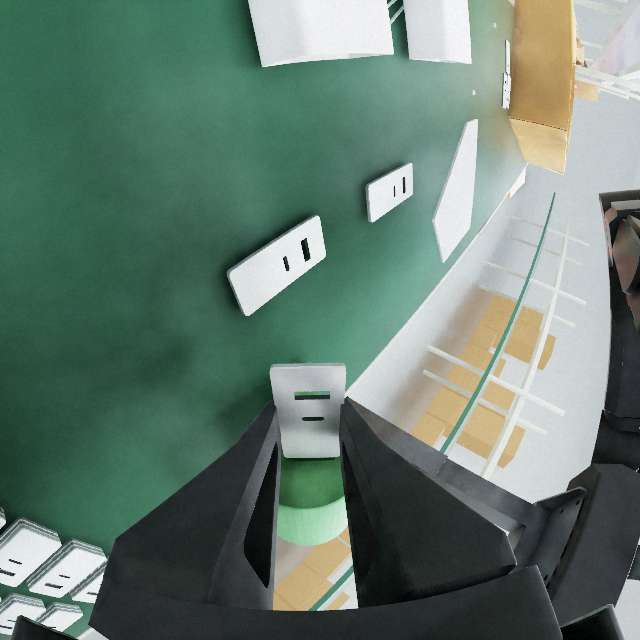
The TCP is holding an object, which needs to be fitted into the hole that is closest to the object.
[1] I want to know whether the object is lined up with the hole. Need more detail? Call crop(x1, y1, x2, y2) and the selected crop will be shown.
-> crop(240, 330, 410, 500)
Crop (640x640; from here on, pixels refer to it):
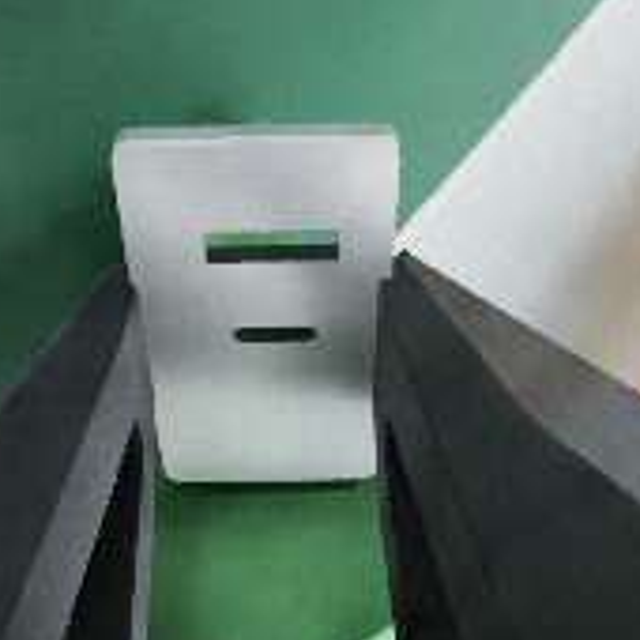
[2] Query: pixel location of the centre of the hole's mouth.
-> [244, 474]
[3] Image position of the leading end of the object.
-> [271, 473]
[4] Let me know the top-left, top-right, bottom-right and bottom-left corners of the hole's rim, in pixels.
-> [129, 457], [359, 451], [363, 489], [127, 495]
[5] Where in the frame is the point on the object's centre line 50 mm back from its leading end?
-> [254, 142]
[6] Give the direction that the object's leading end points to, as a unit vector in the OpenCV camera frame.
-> [0.01, 0.82, 0.57]
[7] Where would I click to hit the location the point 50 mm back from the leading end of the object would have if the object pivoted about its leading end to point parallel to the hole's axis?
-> [264, 137]
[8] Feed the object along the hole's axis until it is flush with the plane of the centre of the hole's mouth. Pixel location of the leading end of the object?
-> [271, 485]
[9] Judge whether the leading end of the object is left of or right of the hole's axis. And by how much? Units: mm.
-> right, 3.0 mm
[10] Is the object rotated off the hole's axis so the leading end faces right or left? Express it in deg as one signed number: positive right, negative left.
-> 0.9
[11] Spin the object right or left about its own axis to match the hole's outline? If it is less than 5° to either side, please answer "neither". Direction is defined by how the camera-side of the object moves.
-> neither
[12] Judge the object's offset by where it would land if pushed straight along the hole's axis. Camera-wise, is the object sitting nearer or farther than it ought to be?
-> nearer
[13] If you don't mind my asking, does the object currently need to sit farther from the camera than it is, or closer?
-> farther
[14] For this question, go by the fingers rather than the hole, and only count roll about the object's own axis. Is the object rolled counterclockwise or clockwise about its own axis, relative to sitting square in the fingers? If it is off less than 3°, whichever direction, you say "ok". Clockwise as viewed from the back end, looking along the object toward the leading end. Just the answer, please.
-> ok
